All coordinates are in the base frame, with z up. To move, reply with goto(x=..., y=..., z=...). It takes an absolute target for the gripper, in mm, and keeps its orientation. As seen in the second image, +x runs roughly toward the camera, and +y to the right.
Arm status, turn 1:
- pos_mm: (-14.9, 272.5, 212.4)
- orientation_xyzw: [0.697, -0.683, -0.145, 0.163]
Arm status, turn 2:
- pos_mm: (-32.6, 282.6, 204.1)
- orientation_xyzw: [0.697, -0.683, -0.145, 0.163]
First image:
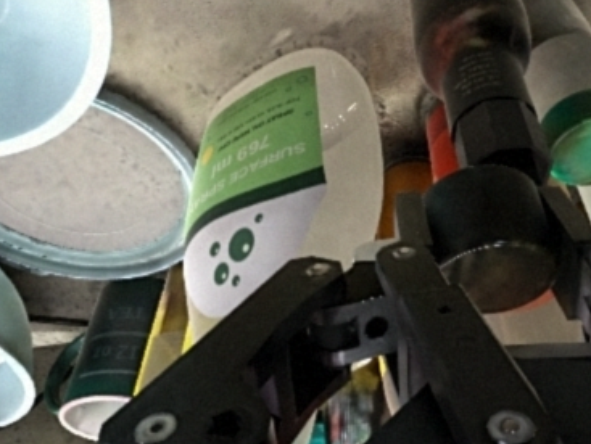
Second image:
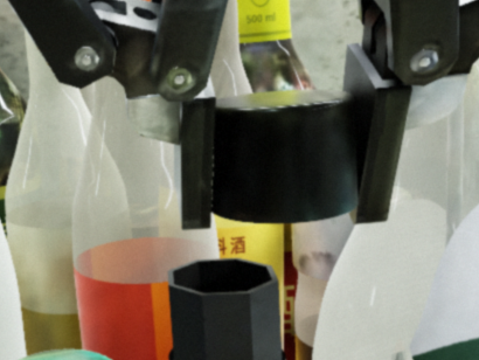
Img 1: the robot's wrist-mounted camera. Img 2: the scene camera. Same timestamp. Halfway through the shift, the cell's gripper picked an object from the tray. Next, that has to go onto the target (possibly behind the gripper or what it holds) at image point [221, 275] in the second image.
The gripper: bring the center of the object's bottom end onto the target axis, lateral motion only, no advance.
goto(x=-41.5, y=268.4, z=204.1)
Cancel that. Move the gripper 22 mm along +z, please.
goto(x=-32.6, y=282.6, z=226.1)
